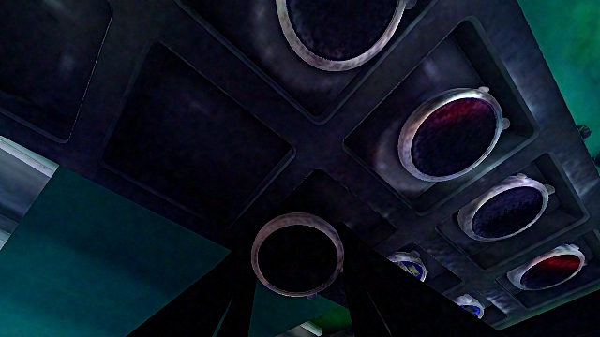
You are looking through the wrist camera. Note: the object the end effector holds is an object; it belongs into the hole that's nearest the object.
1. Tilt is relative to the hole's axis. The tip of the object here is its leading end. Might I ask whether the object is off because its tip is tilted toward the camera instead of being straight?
No
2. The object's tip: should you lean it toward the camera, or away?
toward
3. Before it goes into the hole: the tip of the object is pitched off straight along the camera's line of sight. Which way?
Away from the lens
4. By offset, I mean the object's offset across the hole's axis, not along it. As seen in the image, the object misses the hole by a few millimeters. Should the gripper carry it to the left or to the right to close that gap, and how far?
To the right, 14.4 mm
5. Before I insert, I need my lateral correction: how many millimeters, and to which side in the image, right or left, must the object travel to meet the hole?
14.4 mm, right
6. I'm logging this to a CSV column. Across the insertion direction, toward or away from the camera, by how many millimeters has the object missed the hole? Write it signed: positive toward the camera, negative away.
2.2
